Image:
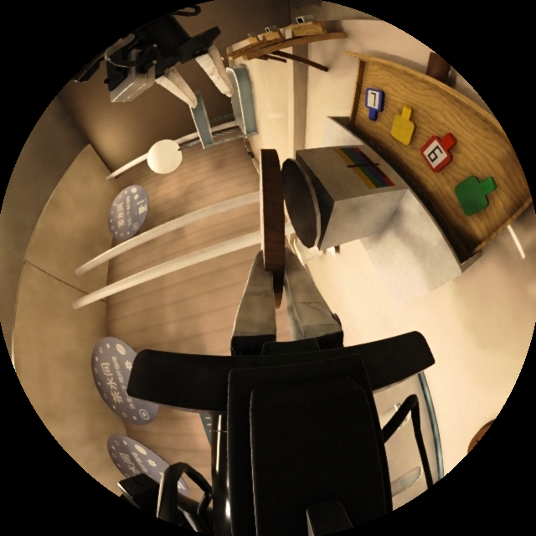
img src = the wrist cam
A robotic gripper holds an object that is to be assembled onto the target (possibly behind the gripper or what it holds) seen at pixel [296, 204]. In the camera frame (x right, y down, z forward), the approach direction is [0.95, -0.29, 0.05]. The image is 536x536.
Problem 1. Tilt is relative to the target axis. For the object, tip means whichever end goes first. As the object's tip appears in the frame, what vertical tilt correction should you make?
Tip tilted up

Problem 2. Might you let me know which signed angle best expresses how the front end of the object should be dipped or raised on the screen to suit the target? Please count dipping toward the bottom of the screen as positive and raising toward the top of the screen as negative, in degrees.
-15°

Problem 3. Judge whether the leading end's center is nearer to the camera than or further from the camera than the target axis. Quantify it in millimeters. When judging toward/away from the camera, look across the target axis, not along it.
Hard to tell from this view: somewhere between 7.0 mm further and 19.0 mm further. I'd look again from closer, or from another side.

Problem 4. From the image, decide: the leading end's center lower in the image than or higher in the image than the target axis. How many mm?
Lower, 15.5 mm

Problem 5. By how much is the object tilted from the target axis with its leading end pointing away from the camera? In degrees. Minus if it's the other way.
-4

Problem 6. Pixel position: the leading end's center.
(274, 228)

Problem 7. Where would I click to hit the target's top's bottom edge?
(307, 248)

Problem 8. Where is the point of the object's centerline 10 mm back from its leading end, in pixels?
(262, 229)

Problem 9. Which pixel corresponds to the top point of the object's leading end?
(272, 154)

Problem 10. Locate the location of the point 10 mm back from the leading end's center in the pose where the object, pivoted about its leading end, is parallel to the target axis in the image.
(263, 232)

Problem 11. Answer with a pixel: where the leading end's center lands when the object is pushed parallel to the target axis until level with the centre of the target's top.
(297, 222)

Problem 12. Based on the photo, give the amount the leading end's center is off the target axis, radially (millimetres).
18.9 mm
